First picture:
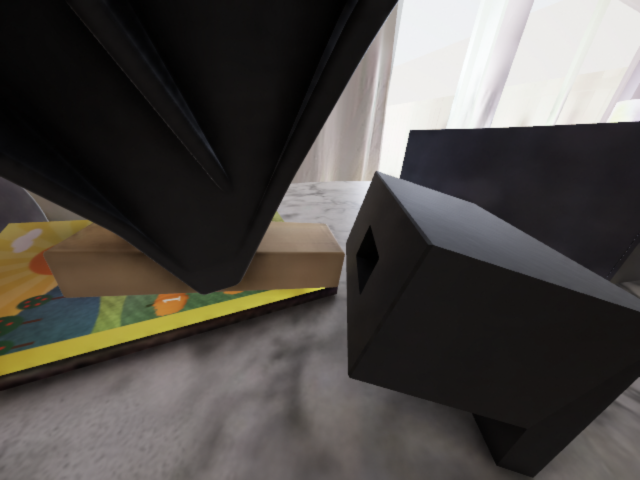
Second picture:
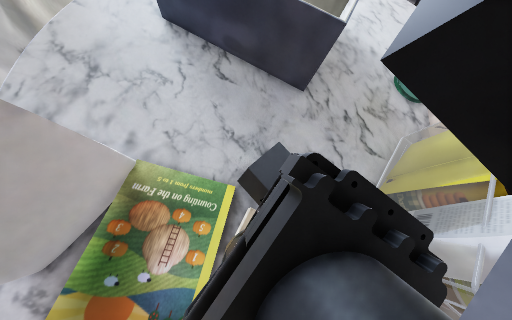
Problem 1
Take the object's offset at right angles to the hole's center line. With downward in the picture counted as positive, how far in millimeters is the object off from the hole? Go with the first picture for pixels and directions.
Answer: +2.4 mm

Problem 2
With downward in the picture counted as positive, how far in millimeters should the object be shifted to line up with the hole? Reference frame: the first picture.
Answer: -2.4 mm

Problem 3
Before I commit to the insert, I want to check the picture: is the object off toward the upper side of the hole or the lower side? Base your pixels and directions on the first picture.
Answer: It's off toward the lower side in the picture.

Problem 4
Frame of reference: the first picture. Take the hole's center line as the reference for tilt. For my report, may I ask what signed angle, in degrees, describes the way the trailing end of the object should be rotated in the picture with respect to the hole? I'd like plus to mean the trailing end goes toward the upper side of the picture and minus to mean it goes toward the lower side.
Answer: +16.2°

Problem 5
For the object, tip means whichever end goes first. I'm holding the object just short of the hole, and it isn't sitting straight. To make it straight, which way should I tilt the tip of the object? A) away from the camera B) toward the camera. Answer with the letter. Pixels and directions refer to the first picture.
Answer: B

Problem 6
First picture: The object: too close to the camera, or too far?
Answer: Too far

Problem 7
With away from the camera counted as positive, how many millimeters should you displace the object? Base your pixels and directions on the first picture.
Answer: -5.6 mm

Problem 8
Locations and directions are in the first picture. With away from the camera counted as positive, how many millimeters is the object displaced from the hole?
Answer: 5.6 mm
